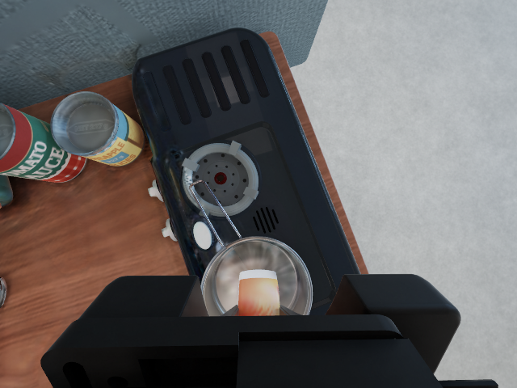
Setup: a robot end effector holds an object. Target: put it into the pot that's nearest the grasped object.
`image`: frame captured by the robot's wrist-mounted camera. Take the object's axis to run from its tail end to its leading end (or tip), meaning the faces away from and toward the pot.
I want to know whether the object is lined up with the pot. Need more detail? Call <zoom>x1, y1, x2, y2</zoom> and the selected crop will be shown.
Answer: <zoom>170, 158, 400, 388</zoom>
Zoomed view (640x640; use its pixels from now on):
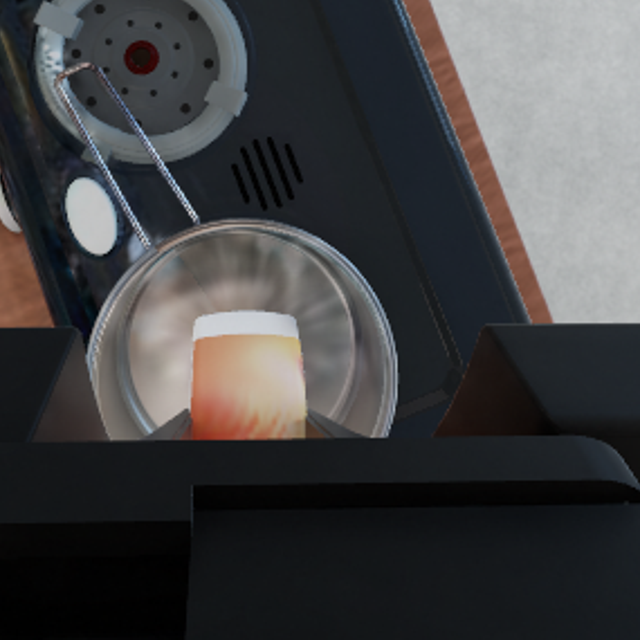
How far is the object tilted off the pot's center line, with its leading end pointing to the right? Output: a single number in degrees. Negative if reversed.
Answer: -0.3
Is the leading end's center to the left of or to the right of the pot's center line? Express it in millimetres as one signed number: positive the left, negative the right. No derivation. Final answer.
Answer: 0.1
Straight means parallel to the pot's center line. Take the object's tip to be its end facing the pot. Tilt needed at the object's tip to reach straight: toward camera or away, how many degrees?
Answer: Away, 2.8°
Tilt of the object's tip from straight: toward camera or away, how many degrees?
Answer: Toward, 2.8°
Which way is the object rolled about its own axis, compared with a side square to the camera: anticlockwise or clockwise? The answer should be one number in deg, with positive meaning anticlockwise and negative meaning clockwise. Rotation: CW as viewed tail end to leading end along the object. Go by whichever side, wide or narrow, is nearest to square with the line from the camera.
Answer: -3.4
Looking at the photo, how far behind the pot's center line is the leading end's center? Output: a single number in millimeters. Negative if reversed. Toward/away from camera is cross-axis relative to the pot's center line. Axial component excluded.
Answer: 0.5
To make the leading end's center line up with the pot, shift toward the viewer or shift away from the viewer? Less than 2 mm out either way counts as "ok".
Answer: ok
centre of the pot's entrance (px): [243, 379]
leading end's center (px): [245, 417]
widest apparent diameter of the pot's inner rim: 307 px
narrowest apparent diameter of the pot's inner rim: 293 px
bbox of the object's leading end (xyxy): [194, 308, 295, 528]
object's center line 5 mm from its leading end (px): [245, 427]
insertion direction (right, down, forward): [-0.03, 0.08, 1.00]
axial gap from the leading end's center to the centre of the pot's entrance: 24.4 mm
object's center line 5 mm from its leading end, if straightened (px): [245, 426]
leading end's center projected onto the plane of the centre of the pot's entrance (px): [243, 380]
